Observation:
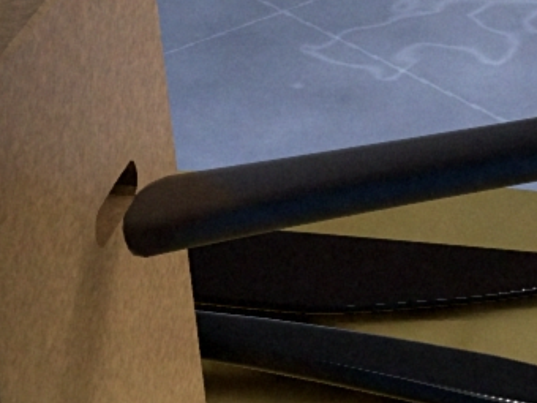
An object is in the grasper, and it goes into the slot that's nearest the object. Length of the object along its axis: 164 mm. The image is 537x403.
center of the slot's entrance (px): (117, 203)
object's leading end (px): (136, 219)
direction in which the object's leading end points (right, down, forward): [-0.93, 0.14, 0.35]
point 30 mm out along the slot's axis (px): (385, 218)
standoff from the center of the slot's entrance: 0.39 cm
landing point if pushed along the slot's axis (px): (101, 217)
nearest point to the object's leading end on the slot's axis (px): (151, 205)

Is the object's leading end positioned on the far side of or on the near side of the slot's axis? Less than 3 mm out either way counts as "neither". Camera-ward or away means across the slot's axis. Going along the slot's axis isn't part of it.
near side

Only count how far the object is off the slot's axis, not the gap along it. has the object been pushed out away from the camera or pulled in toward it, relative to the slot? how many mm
pulled in toward the camera, 4.8 mm

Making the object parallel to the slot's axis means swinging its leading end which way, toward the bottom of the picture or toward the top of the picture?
up

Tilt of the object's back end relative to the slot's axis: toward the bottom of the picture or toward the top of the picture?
up

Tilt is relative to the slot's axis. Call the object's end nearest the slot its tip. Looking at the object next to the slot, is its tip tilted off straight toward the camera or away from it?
Its tip is tilted off away from the camera.

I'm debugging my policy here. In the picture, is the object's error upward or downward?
Downward

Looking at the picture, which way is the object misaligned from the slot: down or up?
Down
